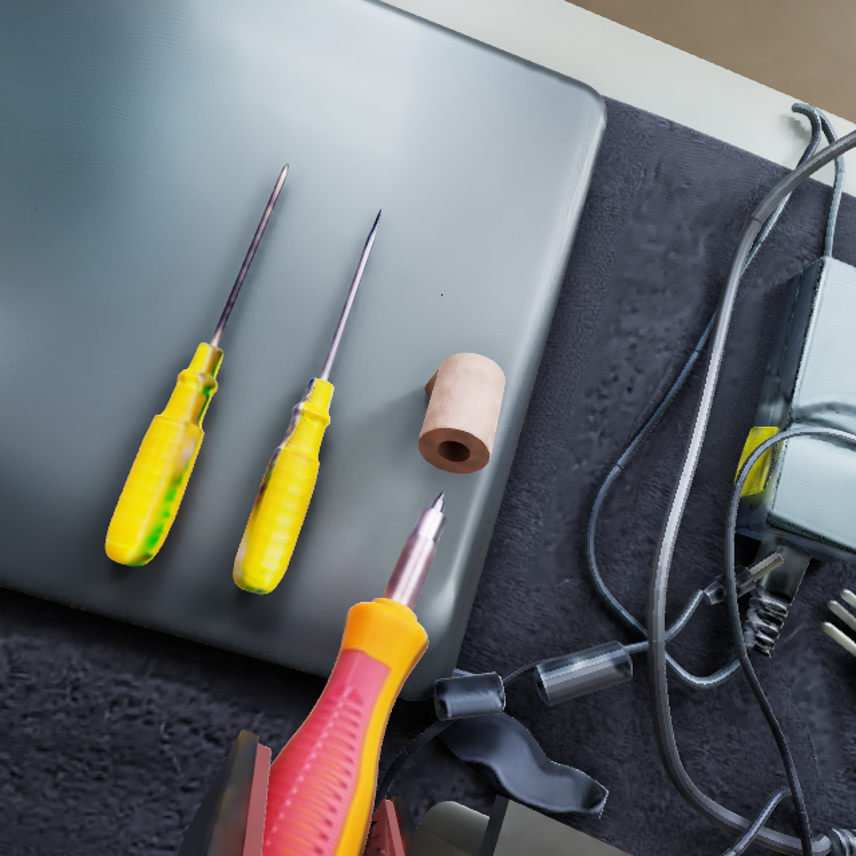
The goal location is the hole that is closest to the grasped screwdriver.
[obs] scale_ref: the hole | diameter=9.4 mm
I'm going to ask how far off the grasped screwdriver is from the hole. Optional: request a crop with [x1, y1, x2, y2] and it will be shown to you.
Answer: [330, 380, 570, 620]
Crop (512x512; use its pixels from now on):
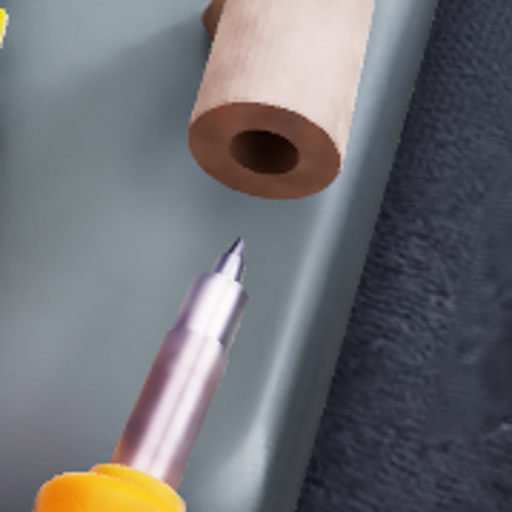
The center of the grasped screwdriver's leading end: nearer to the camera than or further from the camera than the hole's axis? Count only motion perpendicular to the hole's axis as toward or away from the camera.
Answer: nearer
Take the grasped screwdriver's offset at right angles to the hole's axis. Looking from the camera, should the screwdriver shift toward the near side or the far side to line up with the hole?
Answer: Far side
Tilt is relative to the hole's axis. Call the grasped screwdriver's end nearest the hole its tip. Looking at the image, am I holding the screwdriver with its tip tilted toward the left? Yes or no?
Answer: No
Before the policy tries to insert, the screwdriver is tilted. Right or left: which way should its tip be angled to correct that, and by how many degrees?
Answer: Left, 7 degrees
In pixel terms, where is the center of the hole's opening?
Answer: [263, 152]
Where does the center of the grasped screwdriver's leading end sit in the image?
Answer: [241, 239]
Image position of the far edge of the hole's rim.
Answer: [258, 173]
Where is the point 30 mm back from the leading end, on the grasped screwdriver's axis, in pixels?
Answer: [154, 451]
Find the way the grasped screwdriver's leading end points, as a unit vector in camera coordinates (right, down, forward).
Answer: [0.33, -0.72, 0.60]
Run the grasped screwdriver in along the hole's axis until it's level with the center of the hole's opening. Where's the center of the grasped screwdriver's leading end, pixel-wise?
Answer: [266, 136]
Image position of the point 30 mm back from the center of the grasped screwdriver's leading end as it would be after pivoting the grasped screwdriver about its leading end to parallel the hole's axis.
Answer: [187, 460]
